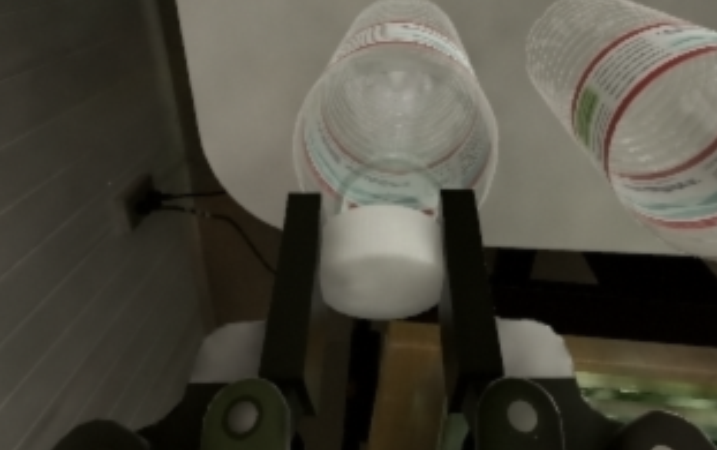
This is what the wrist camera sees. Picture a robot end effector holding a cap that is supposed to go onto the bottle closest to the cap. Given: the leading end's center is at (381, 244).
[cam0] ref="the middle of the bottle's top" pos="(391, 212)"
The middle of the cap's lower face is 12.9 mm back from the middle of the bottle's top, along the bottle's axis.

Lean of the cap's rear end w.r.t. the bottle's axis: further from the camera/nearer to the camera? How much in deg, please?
further, 19.8°

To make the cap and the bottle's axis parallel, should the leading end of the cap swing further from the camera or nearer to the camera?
further

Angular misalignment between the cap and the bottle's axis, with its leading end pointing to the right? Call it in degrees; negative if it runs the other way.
-4.7
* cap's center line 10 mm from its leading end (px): (381, 285)
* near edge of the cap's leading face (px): (386, 204)
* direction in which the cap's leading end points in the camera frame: [0.00, -0.72, 0.70]
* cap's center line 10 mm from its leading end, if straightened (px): (378, 274)
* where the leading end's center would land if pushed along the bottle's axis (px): (384, 212)
